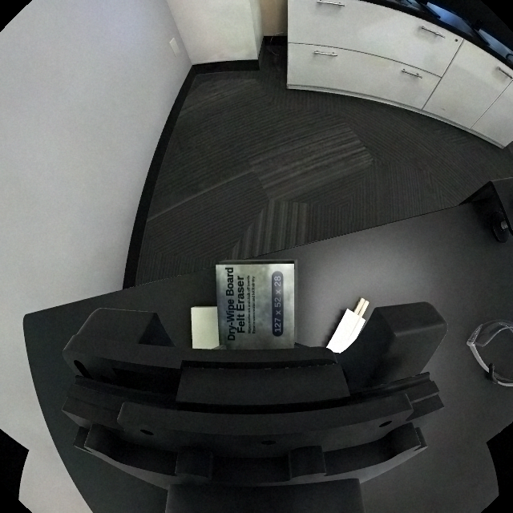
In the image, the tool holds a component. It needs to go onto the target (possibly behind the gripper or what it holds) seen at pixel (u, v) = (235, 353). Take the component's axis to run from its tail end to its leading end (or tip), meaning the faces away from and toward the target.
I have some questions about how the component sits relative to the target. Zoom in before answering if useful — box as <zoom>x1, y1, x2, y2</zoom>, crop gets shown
<zoom>130, 200, 420, 490</zoom>
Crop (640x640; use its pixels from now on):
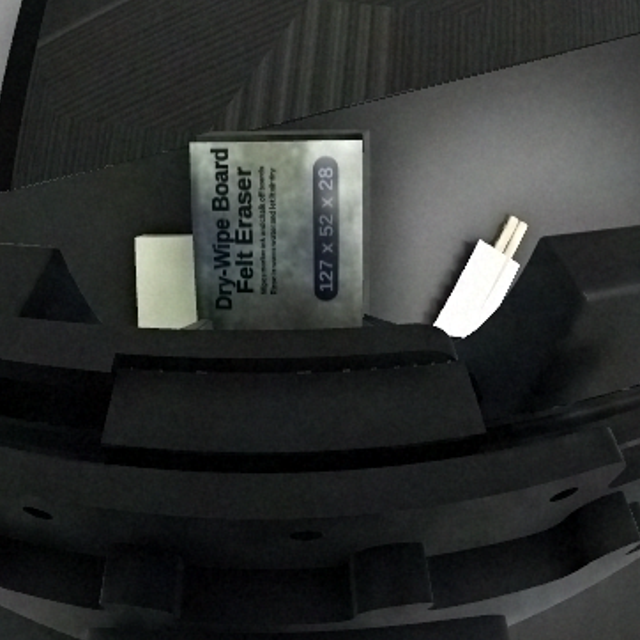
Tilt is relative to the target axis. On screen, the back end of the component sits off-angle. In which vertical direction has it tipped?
Down
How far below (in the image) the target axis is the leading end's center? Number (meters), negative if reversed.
-0.013
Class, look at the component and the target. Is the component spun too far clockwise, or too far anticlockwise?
clockwise
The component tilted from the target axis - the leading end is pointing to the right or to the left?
left
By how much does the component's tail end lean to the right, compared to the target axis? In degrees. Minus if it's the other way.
4
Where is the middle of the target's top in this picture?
(232, 337)
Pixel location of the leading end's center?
(292, 313)
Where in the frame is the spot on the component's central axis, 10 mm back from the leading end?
(291, 323)
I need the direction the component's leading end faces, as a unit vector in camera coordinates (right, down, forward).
[0.04, 0.02, 1.00]
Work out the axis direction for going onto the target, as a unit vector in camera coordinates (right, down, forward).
[0.12, 0.19, 0.98]
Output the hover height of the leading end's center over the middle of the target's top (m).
0.014
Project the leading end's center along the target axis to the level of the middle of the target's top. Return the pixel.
(295, 307)
